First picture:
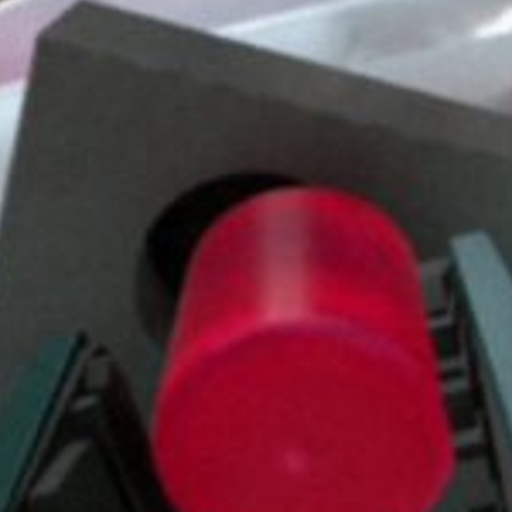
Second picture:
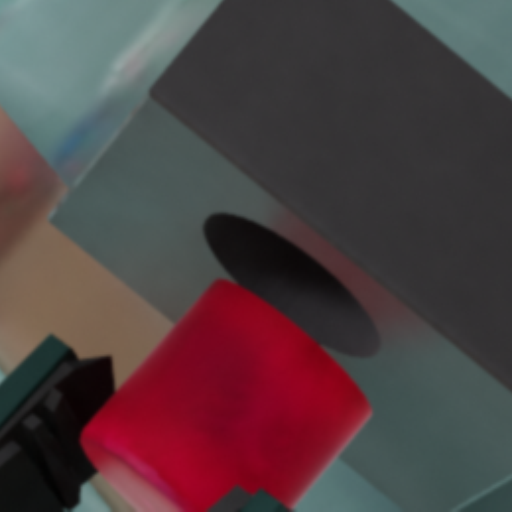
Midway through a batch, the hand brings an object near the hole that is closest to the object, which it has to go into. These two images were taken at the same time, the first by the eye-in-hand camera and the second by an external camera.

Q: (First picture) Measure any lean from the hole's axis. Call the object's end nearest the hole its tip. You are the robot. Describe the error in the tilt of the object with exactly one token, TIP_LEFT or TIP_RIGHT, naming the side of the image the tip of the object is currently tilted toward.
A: TIP_RIGHT

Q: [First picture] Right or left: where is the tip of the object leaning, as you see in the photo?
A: right

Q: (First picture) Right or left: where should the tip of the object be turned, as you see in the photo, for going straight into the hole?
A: left

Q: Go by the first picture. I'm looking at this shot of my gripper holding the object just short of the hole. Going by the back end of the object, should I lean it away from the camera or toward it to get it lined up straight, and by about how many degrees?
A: Toward the camera, 5°

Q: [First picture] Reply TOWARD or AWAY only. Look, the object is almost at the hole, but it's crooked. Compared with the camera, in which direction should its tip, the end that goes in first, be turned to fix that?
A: AWAY

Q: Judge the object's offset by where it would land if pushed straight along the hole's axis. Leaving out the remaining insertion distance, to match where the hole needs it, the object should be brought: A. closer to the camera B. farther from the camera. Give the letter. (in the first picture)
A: B

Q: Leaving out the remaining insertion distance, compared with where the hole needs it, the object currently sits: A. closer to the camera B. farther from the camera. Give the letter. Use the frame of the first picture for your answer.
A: A

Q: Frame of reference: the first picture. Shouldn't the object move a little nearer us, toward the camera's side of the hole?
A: No

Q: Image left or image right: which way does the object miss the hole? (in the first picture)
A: Image right

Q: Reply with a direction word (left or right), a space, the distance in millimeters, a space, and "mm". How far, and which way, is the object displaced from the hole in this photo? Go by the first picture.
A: right 6.4 mm

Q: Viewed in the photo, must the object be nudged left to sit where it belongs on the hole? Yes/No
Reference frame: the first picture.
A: Yes
